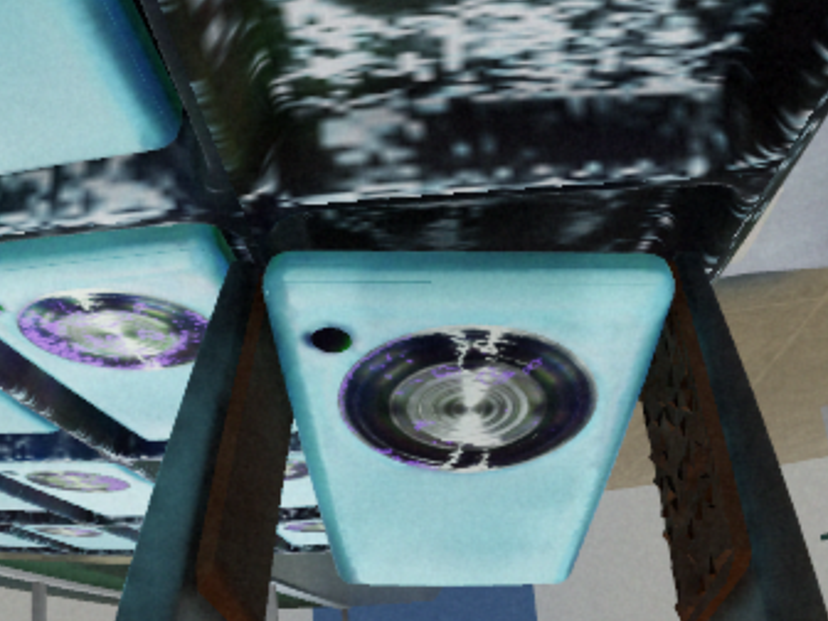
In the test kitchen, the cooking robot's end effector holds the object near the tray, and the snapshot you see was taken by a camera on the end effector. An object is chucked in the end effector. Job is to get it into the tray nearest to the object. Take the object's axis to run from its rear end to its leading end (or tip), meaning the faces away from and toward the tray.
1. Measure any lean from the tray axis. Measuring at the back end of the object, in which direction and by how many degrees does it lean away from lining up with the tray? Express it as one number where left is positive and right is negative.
+3.5°

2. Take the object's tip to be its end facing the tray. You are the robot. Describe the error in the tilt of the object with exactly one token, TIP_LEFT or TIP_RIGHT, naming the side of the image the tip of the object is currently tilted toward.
TIP_RIGHT

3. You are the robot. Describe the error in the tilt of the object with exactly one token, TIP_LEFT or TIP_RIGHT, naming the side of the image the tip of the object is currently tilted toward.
TIP_RIGHT

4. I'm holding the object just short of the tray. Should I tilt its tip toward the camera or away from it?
Toward the camera.

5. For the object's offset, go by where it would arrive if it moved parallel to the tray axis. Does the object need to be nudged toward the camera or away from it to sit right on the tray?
Away from it

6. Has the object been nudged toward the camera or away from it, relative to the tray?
Toward it

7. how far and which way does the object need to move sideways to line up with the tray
7.9 mm right

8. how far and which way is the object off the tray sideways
7.9 mm left

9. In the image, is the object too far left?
Yes
